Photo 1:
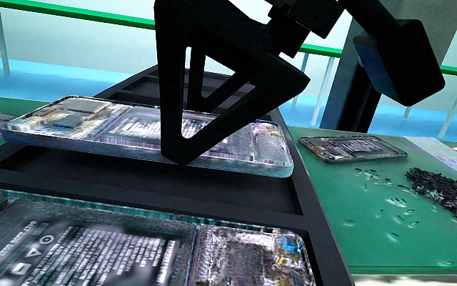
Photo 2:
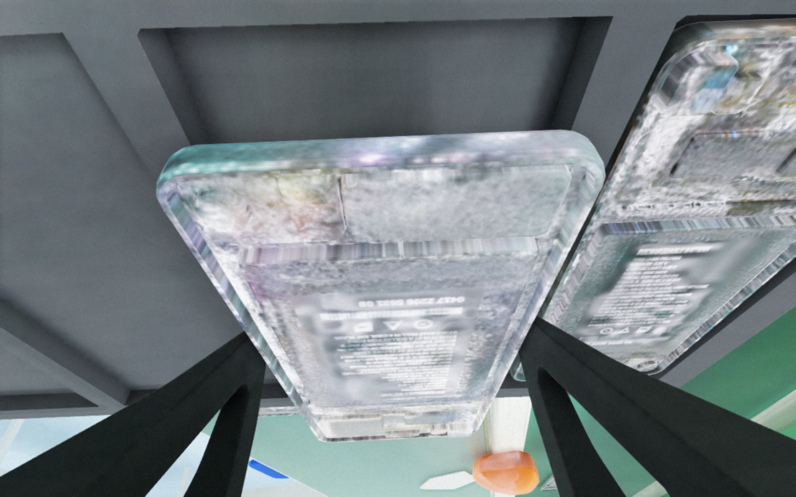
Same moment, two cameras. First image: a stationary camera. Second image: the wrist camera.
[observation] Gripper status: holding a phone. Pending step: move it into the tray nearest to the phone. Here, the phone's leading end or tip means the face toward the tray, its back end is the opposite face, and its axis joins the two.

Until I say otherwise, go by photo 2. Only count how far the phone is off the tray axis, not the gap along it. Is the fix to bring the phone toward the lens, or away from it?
Toward the lens, 3.6 mm.
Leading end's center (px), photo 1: x=162, y=135
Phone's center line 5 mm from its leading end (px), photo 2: x=393, y=364
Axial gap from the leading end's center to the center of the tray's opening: 18.1 mm
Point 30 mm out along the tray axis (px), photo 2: x=392, y=381
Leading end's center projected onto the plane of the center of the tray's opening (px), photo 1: x=160, y=158
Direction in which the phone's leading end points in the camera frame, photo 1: [-0.13, 0.90, 0.41]
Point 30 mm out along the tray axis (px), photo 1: x=168, y=119
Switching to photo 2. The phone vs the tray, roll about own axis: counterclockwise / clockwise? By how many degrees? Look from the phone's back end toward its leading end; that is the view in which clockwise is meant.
0 degrees
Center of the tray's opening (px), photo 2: x=389, y=296
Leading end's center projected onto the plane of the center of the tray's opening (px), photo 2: x=391, y=302
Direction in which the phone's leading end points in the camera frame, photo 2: [-0.05, -0.78, 0.63]
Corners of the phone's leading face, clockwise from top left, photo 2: x=150, y=142, x=606, y=124, x=474, y=418, x=320, y=427
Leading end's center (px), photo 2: x=393, y=349
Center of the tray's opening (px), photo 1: x=166, y=159
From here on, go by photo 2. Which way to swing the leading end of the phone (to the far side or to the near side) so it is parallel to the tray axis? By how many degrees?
Far side, 2 degrees
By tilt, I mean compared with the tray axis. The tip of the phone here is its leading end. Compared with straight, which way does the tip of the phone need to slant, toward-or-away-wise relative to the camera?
Away from the camera
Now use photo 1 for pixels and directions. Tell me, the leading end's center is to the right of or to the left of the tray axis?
Left
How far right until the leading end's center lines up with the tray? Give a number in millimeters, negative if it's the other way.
+3.6
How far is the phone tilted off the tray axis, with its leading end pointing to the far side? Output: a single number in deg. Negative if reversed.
0
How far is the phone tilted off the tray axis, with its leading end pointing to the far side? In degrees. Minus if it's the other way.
0
